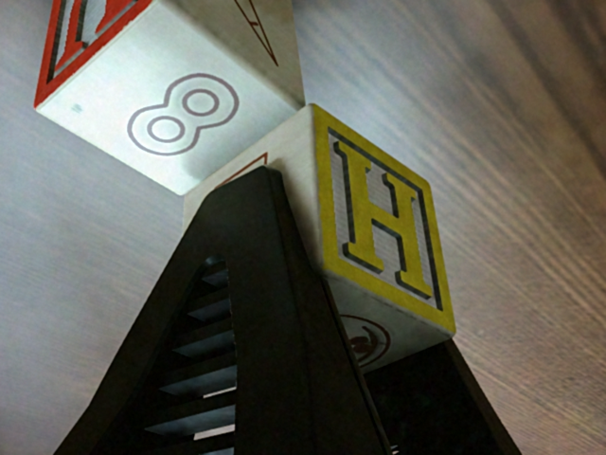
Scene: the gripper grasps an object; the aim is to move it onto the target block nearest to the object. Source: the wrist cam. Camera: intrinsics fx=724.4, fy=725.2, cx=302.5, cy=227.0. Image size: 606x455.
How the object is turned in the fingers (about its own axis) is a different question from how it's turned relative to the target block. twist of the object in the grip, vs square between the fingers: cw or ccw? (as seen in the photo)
ccw
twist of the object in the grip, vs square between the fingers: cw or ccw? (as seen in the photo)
ccw
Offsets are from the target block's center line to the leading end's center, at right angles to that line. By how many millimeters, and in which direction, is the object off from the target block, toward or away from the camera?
15.3 mm away from the camera
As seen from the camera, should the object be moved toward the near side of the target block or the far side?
near
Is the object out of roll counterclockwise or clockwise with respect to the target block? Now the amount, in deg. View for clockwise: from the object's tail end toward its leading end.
5° counterclockwise
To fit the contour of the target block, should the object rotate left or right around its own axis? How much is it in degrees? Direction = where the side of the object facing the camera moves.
5° right
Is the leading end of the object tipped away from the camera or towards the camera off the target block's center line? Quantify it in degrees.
3° towards
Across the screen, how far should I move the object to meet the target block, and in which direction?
20.9 mm to the left
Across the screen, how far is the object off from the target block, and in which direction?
20.9 mm to the right
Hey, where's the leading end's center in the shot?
(307, 186)
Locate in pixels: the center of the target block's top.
(172, 111)
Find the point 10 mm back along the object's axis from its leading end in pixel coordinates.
(310, 235)
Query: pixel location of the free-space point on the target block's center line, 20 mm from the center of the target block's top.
(170, 213)
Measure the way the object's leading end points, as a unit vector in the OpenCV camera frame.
[-0.04, -0.82, 0.57]
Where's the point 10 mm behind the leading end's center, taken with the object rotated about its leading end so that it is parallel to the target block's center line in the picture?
(313, 233)
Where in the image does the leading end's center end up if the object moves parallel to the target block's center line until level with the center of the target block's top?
(305, 170)
